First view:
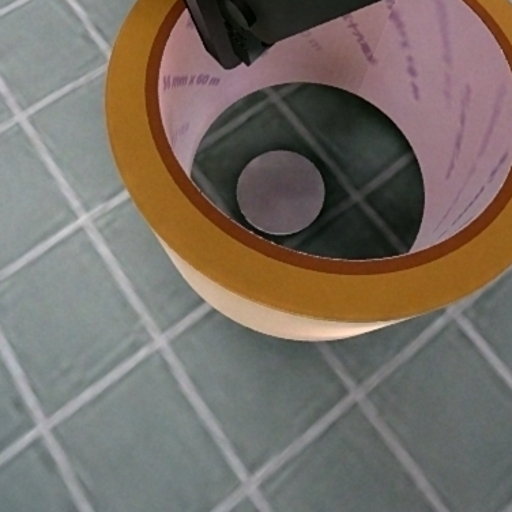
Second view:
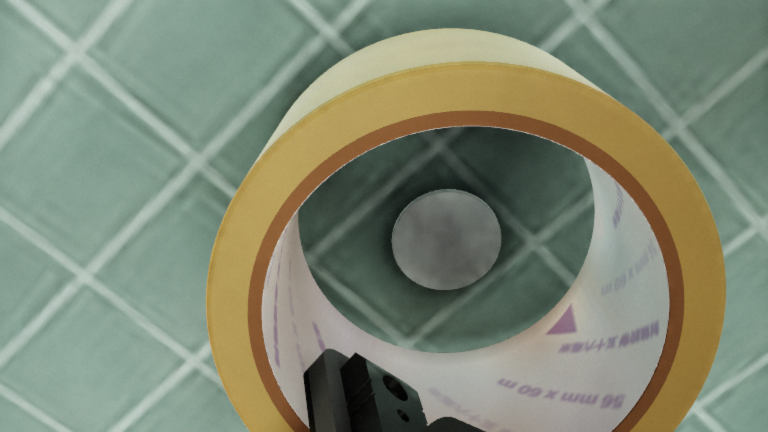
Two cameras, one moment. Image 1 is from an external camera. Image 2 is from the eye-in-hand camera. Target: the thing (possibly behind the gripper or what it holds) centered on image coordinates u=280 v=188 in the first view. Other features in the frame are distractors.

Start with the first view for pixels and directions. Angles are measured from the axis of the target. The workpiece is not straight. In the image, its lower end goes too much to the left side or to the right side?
left
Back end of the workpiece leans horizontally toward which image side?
Right
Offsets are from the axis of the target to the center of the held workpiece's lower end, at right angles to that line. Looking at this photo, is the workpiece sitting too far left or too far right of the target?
It's sitting too far right.
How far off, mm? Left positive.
-9 mm
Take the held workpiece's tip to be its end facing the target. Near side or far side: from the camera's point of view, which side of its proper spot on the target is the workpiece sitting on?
Far side
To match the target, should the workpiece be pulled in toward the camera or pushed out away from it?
Pulled in
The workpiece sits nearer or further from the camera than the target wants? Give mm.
Further, 1 mm.
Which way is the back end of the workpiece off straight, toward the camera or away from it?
Away from the camera, by 2°.
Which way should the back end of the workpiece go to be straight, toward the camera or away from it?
Toward the camera, by 2°.
